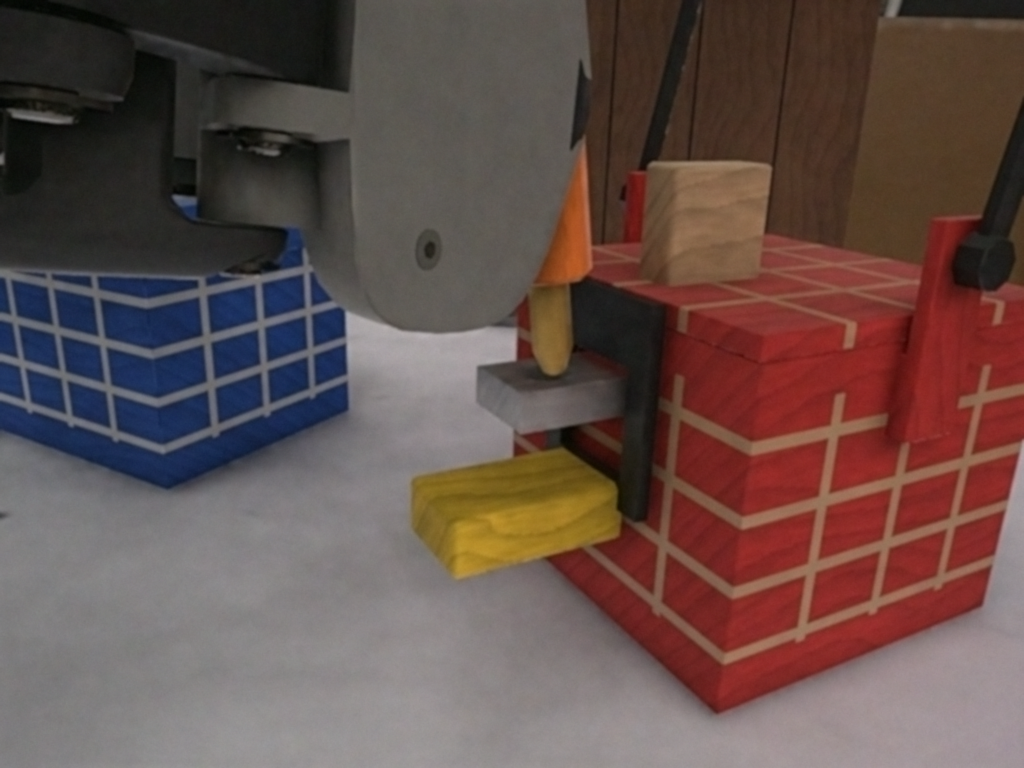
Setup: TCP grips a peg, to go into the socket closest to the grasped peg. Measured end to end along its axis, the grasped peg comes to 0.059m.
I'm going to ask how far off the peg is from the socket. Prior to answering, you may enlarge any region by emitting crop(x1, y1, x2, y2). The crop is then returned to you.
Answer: crop(450, 250, 660, 460)
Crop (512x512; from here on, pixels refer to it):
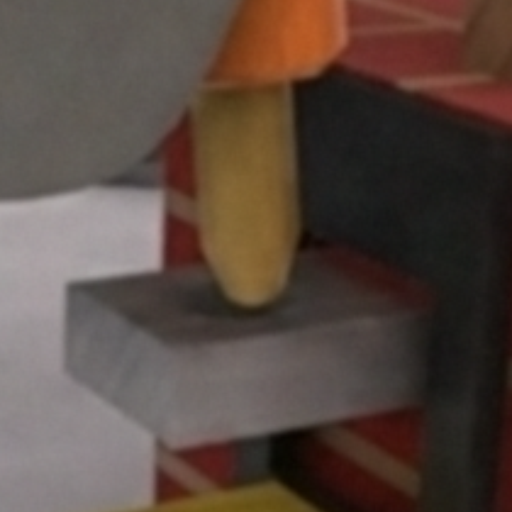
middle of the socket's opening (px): (230,297)
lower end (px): (254,297)
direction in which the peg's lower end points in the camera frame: [0.08, 0.95, 0.29]
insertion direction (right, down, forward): [-0.03, 0.95, 0.32]
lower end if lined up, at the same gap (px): (232,260)
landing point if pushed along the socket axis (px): (252,337)
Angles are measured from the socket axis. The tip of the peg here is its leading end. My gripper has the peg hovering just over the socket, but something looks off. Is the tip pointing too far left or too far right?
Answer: Too far right.
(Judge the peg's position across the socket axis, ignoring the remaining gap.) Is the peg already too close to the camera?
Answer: Yes
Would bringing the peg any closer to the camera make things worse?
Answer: Yes
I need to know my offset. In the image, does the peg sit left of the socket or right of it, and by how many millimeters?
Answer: Right of it, 2 mm
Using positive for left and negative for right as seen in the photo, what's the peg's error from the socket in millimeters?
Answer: -2 mm
